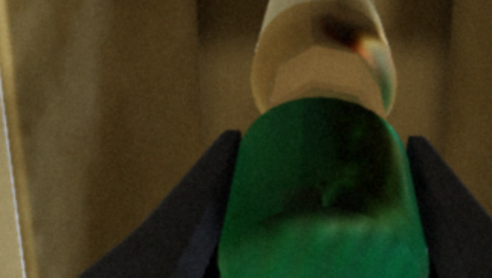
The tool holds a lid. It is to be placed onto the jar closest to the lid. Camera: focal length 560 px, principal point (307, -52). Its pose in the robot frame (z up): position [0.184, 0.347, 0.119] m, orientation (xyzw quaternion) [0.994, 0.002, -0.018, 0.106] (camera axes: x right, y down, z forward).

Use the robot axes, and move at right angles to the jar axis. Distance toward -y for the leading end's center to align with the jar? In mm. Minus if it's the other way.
+1.7
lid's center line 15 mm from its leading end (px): (321, 234)
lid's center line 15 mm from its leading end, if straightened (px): (321, 223)
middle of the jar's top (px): (324, 139)
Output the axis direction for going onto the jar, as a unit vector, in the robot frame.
[0.00, 0.00, -1.00]
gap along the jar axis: 12.4 mm
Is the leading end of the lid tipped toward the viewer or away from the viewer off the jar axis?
toward
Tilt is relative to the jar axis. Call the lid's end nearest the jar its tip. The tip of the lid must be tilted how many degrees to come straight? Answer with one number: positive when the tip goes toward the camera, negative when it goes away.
-8°
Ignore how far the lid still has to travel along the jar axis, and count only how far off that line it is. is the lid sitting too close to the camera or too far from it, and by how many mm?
too close to the camera, 1.7 mm
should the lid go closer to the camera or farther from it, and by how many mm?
farther from the camera, 1.7 mm
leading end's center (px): (322, 167)
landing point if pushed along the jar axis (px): (322, 132)
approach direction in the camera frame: [0.04, -0.21, 0.98]
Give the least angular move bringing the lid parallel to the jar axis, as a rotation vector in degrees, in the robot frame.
[-8, 0, 0]
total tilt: 8°
